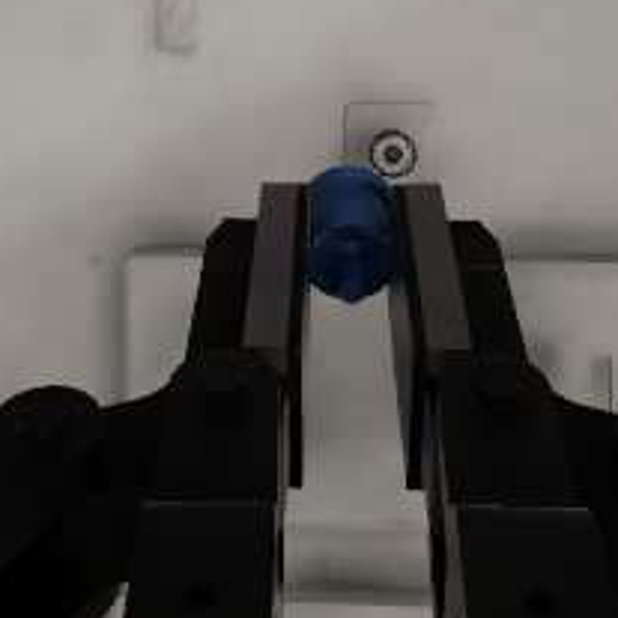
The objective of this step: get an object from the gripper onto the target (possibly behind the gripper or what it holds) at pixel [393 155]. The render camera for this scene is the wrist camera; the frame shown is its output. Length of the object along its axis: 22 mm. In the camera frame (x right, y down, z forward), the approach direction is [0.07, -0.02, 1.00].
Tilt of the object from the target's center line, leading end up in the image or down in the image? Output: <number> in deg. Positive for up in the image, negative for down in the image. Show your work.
Leading end at (347, 204)
20 mm back along its center line: (350, 284)
If it were straight, that would be at (346, 221)
The difference has a component of 64.7 px down in the image
At about 7.44 px/mm, that's 64.7 / 7.44 = 8.7 mm
Its back end leans asin(8.7 / 20) = 26° that way, so its leading end points up in the image
Final answer: 26

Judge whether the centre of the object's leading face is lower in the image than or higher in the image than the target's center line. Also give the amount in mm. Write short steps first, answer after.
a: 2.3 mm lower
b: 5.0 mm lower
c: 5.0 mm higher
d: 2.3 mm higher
Leading end at (347, 204), target at (393, 155)
Gap along the axis ≈ 34.6 mm
Pushed straight on, it lands at (349, 182)
Its miss has a component of 27.9 px down in the image
Scale that way ≈ 5.54 px/mm
Offset = 27.9 / 5.54 = 5.0 mm
Final answer: b

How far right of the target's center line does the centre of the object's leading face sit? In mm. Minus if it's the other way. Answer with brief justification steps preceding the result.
Leading end at (347, 204), target at (393, 155)
Gap along the axis ≈ 34.6 mm
Pushed straight on, it lands at (349, 182)
Its miss has a component of 44.3 px left
Scale that way ≈ 5.57 px/mm
Offset = 44.3 / 5.57 = 8.0 mm
Final answer: -8.0

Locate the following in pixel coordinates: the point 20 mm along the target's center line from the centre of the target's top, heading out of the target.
(397, 163)
